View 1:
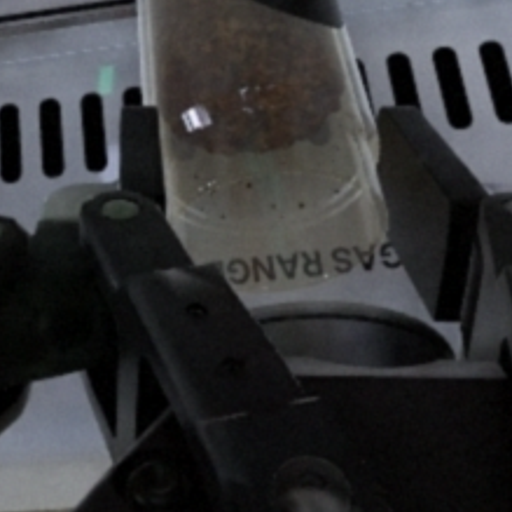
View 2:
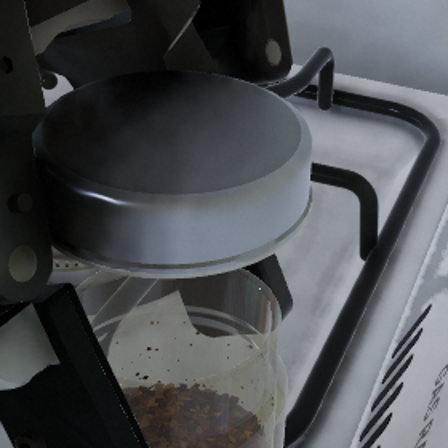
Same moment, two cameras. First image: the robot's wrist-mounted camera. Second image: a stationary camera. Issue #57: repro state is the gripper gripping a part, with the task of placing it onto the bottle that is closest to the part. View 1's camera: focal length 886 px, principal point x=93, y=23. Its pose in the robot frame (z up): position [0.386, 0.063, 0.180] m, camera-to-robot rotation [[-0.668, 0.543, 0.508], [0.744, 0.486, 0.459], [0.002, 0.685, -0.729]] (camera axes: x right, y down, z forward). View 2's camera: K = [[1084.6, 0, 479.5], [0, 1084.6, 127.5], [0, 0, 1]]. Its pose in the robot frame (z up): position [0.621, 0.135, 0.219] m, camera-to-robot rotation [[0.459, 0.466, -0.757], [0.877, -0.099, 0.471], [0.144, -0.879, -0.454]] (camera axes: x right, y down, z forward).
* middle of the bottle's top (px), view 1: x=274, y=236
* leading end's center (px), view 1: x=299, y=375
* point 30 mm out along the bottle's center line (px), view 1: x=305, y=408
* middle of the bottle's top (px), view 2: x=172, y=315
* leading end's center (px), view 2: x=175, y=198
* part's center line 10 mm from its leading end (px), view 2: x=175, y=147
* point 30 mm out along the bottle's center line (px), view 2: x=174, y=172
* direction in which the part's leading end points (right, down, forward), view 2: [-0.14, 0.87, 0.47]
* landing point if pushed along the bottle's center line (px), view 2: x=173, y=315
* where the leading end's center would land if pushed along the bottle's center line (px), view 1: x=274, y=236
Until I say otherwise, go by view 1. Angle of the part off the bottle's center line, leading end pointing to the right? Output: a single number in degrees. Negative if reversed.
1
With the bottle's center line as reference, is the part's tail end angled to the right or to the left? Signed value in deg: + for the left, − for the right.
1
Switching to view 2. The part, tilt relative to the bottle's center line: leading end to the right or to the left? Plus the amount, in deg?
1° right
